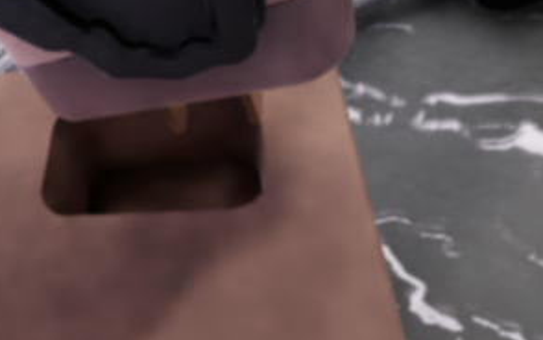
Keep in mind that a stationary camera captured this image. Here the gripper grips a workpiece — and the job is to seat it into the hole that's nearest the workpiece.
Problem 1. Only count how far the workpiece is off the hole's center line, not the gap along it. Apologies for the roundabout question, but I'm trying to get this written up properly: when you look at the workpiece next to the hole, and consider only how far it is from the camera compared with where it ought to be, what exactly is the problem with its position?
It's too close to the camera
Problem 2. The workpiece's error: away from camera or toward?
Toward the camera.
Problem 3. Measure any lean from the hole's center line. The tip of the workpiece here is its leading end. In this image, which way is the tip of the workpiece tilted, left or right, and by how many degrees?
Right, 9 degrees
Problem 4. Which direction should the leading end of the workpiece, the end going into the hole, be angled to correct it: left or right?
left
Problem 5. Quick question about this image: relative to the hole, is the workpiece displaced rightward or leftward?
It's displaced rightward.
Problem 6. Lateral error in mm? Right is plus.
13.8 mm
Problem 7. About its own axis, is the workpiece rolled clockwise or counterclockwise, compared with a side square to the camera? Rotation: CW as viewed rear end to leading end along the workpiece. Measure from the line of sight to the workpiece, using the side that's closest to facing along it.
clockwise
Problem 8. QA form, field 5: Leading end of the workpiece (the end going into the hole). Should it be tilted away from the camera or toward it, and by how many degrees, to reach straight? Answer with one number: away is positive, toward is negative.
7°
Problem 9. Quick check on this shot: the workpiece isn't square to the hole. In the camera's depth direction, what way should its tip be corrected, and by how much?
Away from the camera, 7°
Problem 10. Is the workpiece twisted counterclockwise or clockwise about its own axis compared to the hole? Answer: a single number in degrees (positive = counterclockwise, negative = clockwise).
-7
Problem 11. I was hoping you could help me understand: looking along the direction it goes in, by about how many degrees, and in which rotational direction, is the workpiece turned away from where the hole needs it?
7° clockwise
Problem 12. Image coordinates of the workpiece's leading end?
(218, 119)
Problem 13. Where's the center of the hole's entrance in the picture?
(146, 148)
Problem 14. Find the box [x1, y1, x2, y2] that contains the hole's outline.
[36, 79, 271, 217]
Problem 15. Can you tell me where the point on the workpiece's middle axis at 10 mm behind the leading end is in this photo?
(201, 77)
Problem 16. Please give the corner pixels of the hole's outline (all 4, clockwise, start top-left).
(56, 106), (256, 79), (271, 206), (36, 217)
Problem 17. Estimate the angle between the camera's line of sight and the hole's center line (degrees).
37
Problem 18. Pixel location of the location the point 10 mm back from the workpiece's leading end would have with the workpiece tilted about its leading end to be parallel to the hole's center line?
(213, 78)
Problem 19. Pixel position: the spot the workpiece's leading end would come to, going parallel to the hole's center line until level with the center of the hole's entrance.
(222, 144)
